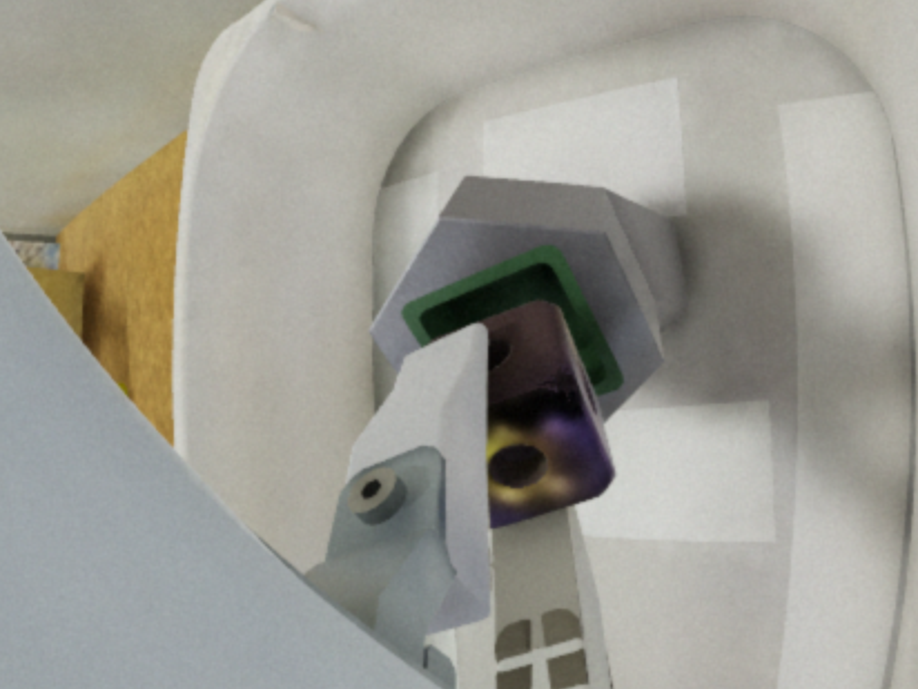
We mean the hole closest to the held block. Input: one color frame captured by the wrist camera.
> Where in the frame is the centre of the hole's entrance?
(513, 347)

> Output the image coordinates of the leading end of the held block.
(511, 371)

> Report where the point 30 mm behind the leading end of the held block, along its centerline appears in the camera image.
(517, 453)

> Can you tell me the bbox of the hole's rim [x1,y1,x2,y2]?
[414, 258, 610, 422]

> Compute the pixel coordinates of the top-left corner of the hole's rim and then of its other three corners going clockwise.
(414, 314), (548, 258), (610, 379), (484, 422)

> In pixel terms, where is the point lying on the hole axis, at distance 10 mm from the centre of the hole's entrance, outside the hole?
(508, 369)

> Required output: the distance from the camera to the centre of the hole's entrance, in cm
16.2 cm

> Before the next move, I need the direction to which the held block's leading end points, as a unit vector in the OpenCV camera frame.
[-0.04, -0.49, 0.87]

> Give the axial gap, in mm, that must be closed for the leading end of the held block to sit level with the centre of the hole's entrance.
10 mm

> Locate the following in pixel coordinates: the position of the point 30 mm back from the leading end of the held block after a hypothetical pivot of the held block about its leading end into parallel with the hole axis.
(493, 452)

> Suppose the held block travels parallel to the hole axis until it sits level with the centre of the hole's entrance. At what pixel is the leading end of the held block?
(515, 349)

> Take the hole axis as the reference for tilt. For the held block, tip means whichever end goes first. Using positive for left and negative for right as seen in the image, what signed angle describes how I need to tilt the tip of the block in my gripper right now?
-9°

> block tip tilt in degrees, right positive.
-9

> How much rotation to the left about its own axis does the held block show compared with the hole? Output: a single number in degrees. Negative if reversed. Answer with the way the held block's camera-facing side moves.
-5

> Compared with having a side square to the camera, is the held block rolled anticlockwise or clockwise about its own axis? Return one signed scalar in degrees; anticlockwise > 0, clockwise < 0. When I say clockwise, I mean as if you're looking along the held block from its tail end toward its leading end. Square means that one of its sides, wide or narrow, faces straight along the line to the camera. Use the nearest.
18

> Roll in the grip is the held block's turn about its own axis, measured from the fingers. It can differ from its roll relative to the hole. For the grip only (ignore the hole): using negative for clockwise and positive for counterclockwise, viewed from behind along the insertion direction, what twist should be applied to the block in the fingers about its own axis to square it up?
5°

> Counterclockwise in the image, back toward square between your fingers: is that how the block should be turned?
Yes
